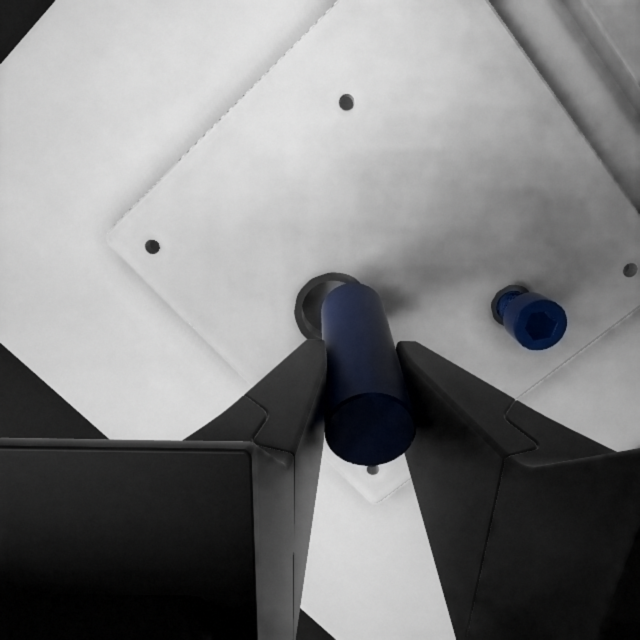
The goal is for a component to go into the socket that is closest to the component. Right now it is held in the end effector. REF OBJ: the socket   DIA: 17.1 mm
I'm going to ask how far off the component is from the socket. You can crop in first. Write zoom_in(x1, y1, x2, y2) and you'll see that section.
zoom_in(210, 190, 470, 450)
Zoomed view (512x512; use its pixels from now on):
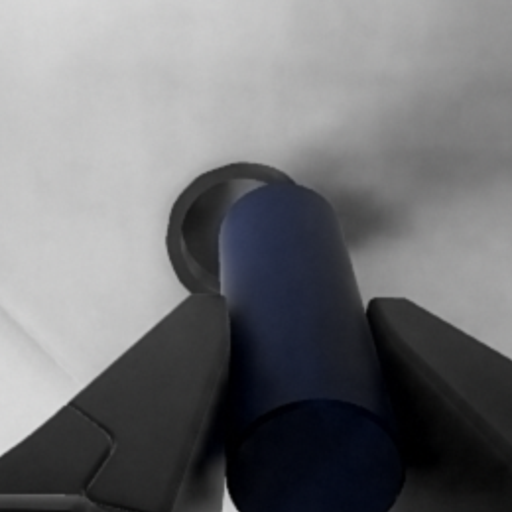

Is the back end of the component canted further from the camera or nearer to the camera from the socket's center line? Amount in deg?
Further, 10 degrees

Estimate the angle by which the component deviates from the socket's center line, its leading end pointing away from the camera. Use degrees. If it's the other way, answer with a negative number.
-10

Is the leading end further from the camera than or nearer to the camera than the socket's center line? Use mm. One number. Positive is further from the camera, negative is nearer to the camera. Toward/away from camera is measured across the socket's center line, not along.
-1.2

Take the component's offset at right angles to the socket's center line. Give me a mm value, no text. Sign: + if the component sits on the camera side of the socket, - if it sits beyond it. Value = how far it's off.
1.2

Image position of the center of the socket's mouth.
(241, 238)

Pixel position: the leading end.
(280, 238)

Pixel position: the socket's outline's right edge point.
(303, 228)

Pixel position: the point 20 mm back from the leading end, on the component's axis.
(291, 314)

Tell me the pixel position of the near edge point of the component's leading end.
(271, 182)

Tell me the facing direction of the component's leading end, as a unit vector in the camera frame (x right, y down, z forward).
[-0.01, -0.45, 0.89]

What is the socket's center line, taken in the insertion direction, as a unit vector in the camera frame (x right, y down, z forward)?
[0.00, -0.28, 0.96]

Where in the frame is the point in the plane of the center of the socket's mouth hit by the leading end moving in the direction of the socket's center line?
(277, 224)
